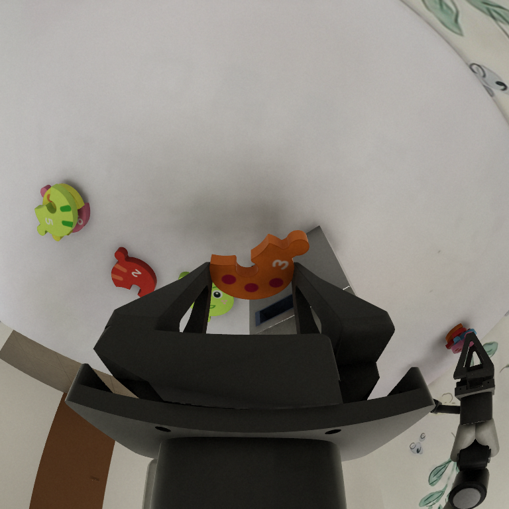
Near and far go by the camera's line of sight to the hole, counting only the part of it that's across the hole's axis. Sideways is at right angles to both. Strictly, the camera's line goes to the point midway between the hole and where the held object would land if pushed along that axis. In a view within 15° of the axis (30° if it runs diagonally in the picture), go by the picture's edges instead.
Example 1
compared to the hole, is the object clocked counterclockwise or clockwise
clockwise
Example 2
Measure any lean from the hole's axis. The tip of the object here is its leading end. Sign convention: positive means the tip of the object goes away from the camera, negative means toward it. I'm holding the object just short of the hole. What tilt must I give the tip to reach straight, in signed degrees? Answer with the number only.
-6
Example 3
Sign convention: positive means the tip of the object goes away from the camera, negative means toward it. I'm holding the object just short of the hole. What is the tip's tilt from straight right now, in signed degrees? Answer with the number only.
6
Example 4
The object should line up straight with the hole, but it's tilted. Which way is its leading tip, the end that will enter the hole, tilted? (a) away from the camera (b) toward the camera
a
